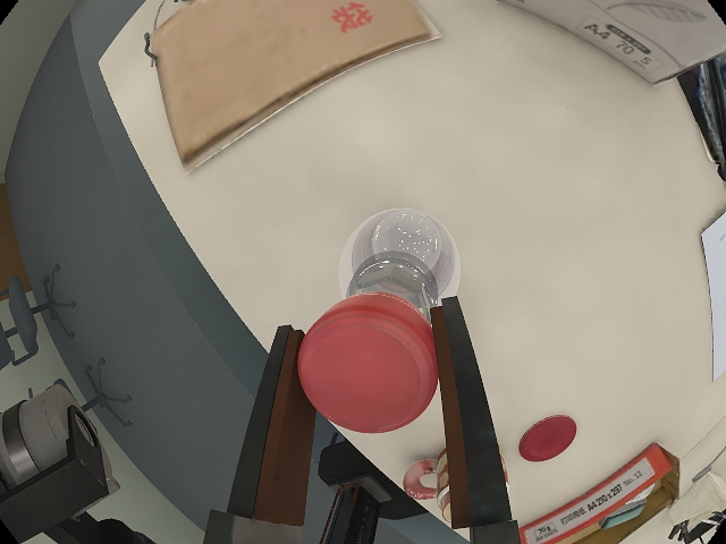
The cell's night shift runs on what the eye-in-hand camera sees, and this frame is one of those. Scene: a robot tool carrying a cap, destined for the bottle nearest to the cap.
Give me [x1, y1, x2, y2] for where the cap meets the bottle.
[230, 250, 470, 490]
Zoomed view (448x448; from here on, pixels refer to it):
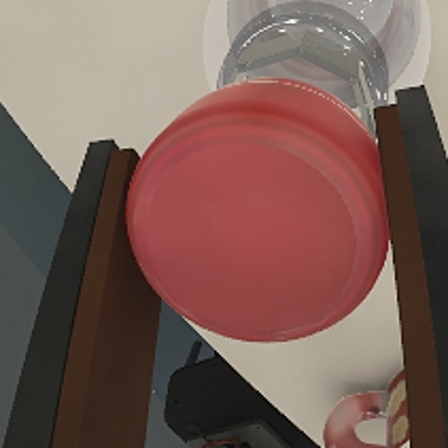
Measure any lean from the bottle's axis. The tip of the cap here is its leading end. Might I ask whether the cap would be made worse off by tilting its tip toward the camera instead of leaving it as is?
No
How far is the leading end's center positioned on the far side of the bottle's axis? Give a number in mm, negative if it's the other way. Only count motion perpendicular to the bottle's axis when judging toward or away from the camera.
4.1
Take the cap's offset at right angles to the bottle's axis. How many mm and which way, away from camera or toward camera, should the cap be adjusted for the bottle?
4.1 mm toward the camera.
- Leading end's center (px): [272, 186]
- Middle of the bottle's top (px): [292, 129]
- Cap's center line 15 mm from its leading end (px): [253, 232]
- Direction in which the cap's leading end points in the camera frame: [0.19, -0.12, 0.97]
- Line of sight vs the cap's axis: 23°
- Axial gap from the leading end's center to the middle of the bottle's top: 12.5 mm
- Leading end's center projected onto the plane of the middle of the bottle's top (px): [283, 151]
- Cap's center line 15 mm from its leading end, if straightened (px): [255, 242]
